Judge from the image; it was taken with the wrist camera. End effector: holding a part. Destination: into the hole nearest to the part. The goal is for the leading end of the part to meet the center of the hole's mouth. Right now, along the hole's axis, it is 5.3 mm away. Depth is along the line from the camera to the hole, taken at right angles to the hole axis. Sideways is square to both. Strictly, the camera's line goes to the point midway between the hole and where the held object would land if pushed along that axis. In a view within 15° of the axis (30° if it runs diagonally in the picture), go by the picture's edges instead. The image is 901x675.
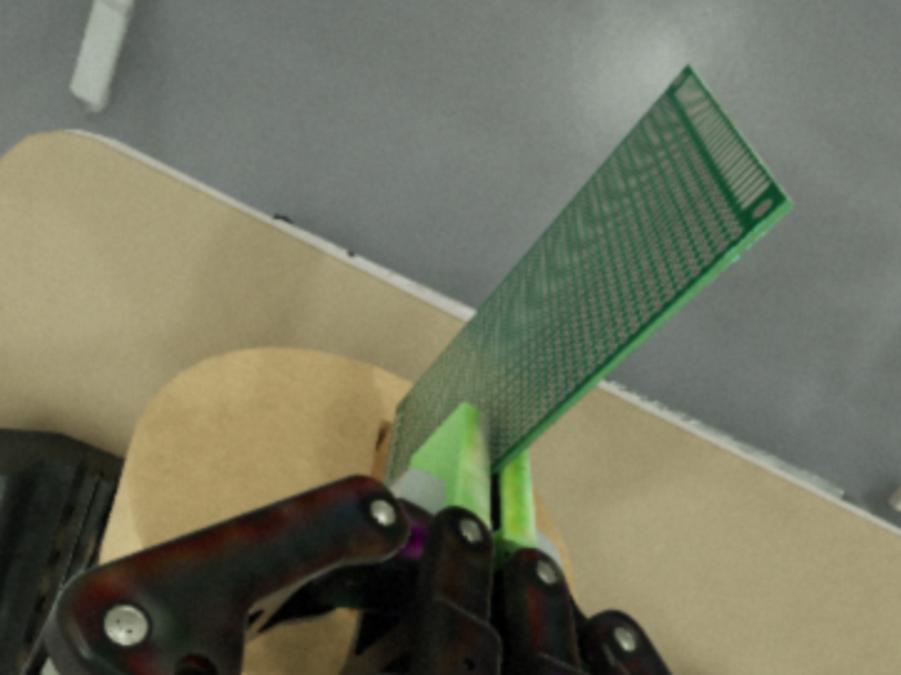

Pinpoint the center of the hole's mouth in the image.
(372,503)

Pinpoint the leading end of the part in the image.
(383,487)

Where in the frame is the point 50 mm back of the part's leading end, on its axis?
(490,373)

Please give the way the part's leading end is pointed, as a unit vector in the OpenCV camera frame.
[-0.49, 0.57, 0.65]

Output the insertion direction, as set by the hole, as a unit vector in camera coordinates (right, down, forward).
[-0.38, 0.65, 0.66]

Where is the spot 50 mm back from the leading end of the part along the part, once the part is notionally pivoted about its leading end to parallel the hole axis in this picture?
(468,358)

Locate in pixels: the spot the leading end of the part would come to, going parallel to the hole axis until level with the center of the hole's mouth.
(375,498)

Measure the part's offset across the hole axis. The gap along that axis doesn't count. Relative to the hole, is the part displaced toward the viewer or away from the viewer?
Away from the viewer

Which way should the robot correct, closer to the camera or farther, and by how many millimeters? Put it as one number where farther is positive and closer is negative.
-2.8 mm

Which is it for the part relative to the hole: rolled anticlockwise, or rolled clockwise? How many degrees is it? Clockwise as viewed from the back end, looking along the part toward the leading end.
Clockwise, 1°

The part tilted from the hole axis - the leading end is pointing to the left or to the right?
Left

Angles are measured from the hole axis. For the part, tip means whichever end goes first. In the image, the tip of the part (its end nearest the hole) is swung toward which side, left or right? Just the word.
left
